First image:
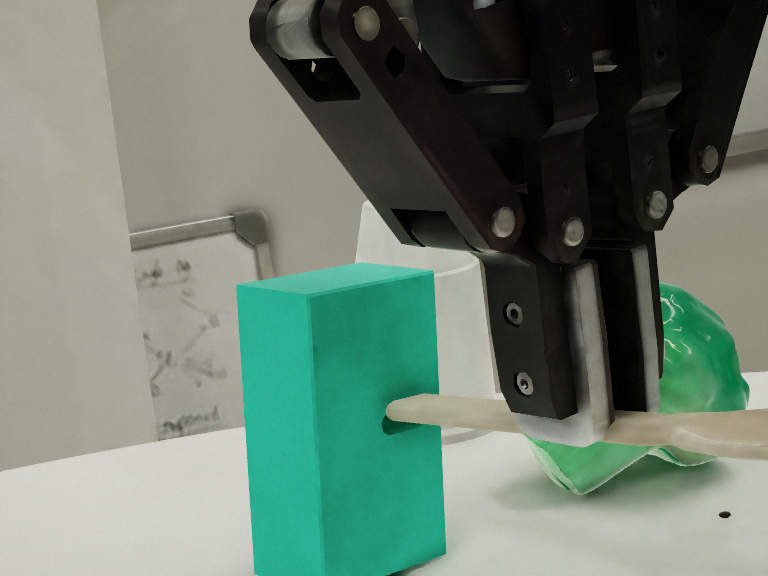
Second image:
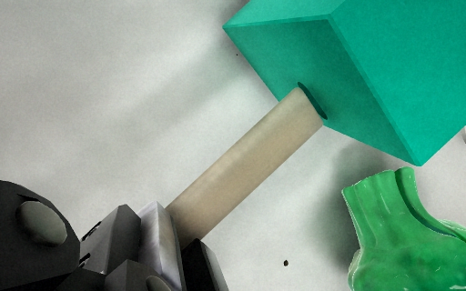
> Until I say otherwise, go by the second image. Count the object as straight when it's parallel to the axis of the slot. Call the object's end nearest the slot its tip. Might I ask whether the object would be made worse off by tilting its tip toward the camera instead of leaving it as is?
No

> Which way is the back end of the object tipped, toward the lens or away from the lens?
Toward the lens

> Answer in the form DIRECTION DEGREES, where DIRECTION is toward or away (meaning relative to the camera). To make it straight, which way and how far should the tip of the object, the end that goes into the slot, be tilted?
toward 6

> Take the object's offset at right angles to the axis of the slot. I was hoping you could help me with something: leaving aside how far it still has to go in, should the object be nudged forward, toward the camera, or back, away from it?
back

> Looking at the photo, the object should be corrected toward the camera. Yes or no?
No

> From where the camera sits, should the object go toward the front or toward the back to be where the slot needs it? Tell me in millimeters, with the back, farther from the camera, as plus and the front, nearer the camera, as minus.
+4 mm
